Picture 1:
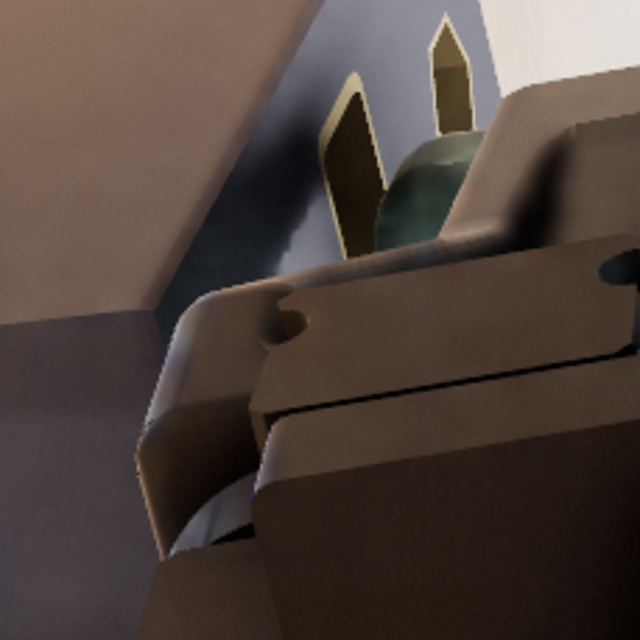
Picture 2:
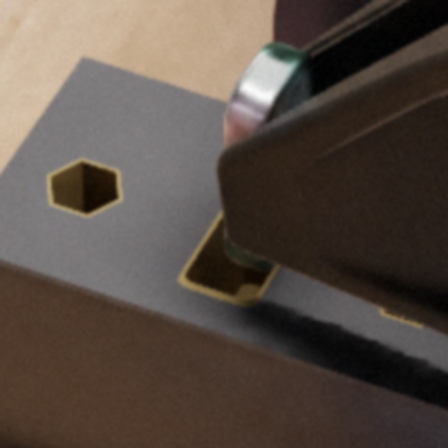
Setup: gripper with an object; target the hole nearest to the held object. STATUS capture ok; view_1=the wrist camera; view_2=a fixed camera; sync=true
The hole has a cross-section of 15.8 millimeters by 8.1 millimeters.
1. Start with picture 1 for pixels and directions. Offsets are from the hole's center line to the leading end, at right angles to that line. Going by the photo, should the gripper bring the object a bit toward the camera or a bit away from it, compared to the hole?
A bit away from the camera, 2.8 mm.

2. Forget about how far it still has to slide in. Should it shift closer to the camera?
No

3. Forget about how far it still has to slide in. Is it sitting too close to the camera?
Yes
